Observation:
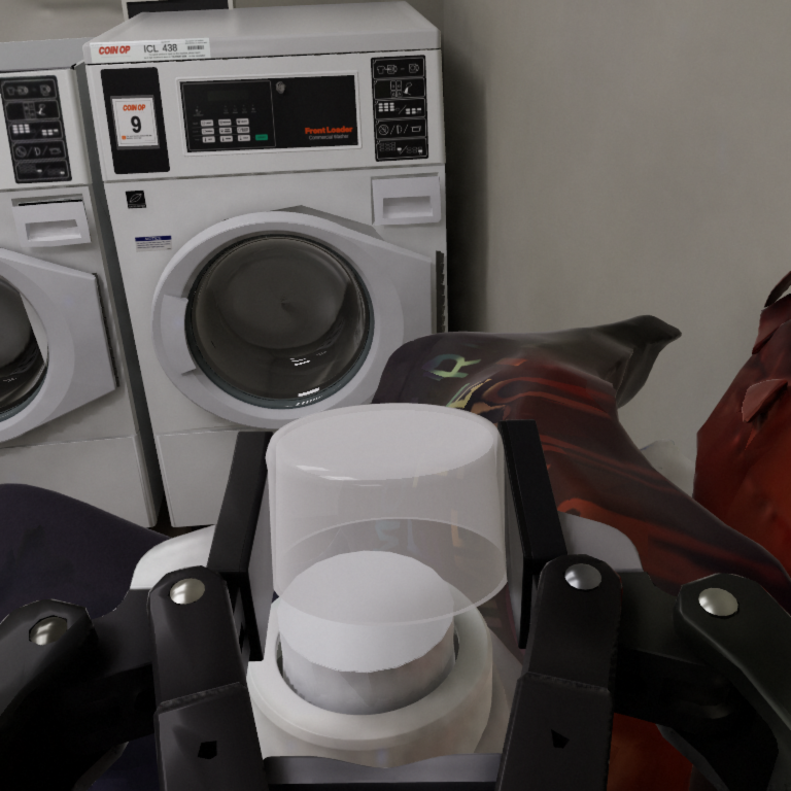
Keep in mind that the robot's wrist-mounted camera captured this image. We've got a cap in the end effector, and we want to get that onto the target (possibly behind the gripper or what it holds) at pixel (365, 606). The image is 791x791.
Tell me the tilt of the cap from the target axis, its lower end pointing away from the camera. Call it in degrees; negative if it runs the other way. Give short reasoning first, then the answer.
If it were straight, the cap would be seen about 51° from end-on
It's seen about 64° from end-on
Its top leans 64 - 51 = 13° farther from the camera, so its lower end points closer to the camera
Answer: -13
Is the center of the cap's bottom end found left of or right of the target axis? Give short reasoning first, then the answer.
Lower end at [390, 565], target at [365, 606]
Gap along the axis ≈ 29.1 mm
Pushed straight on, it lands at [395, 676]
Its miss has a component of 26.2 px right
Scale that way ≈ 4.6 px/mm
Offset = 26.2 / 4.6 = 5.7 mm
Answer: right
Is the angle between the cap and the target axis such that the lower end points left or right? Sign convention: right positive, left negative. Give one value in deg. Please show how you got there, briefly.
Lower end at [390, 565]
20 mm back along its center line: [386, 466]
If it were straight, that would be at [387, 477]
The difference has a component of 0.1 px left
At about 5.47 px/mm, that's 0.1 / 5.47 = 0.0 mm
Its top leans asin(0.0 / 20) = 0° that way
Answer: 0
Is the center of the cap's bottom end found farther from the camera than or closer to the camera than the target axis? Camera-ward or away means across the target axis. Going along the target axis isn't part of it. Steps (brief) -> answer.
Lower end at [390, 565], target at [365, 606]
Gap along the axis ≈ 29.1 mm
Pushed straight on, it lands at [395, 676]
Its miss has a component of 71.4 px closer to the camera
Scale that way ≈ 3.31 px/mm
Offset = 71.4 / 3.31 = 21.6 mm
Answer: closer
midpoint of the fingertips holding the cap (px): [386, 460]
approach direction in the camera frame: [0.03, 0.88, 0.48]
